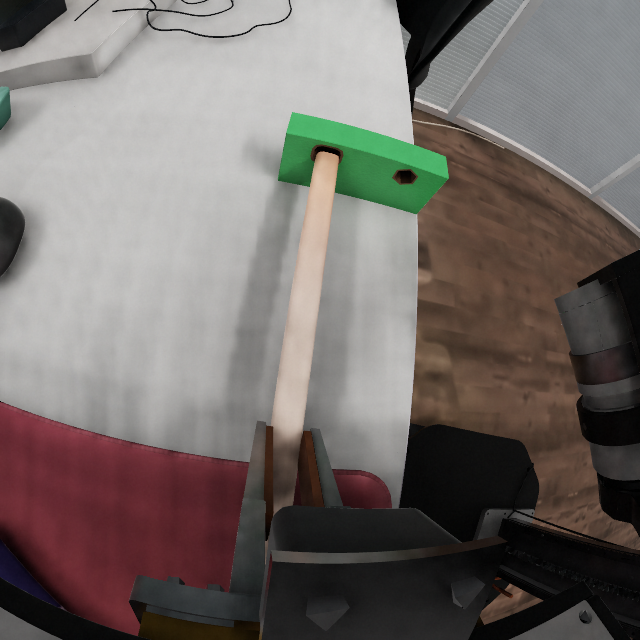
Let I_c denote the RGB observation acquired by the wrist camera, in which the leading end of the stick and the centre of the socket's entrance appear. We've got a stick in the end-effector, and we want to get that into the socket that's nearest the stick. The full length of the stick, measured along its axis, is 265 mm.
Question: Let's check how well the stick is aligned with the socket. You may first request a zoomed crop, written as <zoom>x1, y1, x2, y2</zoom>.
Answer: <zoom>280, 110, 380, 210</zoom>
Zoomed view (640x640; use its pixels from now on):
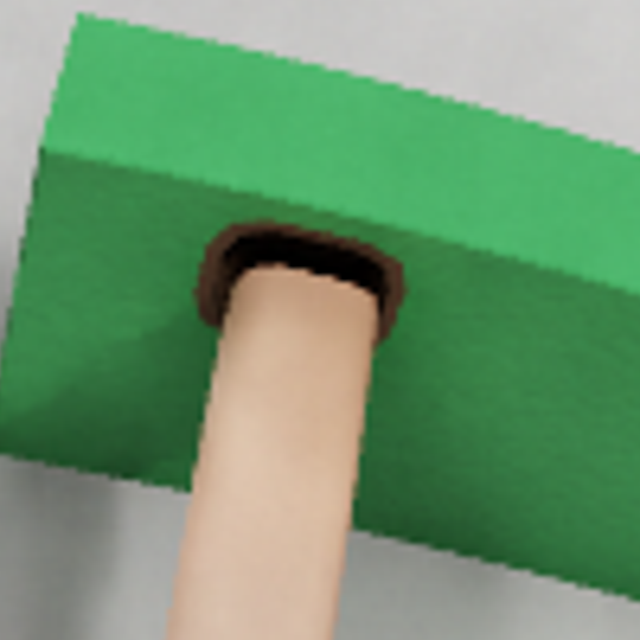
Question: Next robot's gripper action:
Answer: Move the stick 2.8 mm to the near side. Then slide it straight in.
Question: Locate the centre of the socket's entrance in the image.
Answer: (299, 291)
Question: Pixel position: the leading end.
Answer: (301, 316)
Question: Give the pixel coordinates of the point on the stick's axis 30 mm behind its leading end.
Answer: (259, 563)
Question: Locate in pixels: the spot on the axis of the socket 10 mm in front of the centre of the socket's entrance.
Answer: (287, 369)
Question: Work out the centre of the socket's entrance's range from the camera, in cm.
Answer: 19.6 cm
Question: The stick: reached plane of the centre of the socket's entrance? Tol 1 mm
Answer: yes
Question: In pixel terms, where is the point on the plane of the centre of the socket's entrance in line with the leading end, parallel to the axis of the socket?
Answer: (301, 313)
